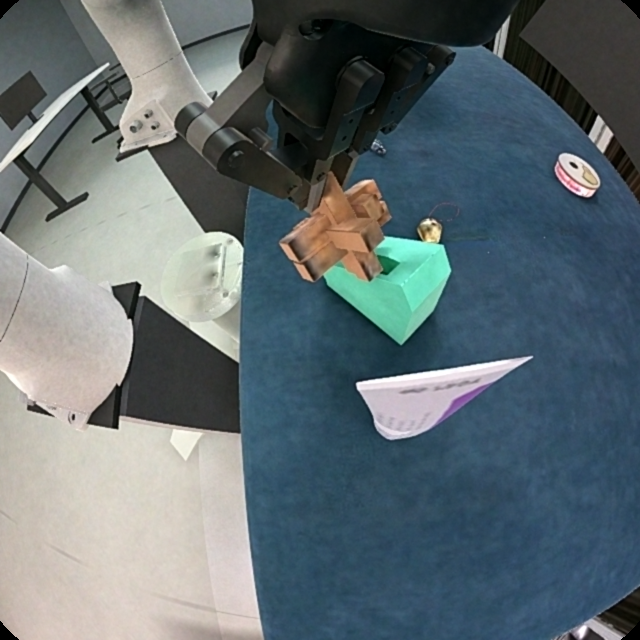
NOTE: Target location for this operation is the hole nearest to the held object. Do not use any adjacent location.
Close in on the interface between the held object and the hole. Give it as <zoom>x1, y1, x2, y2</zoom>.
<zoom>300, 170, 470, 340</zoom>
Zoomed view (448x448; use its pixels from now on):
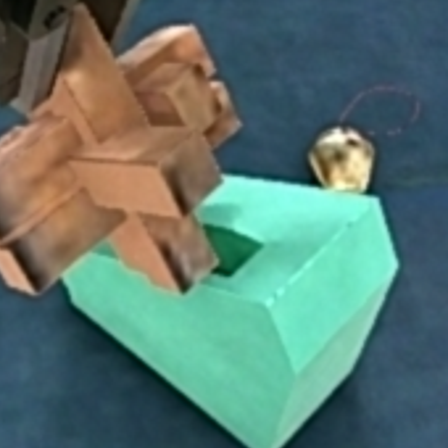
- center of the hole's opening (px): [213, 248]
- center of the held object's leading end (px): [171, 266]
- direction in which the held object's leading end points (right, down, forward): [0.47, 0.69, 0.55]
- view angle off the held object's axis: 60 degrees

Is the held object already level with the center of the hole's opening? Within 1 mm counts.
yes
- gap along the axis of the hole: 0.3 mm
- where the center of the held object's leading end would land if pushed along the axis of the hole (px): [171, 267]
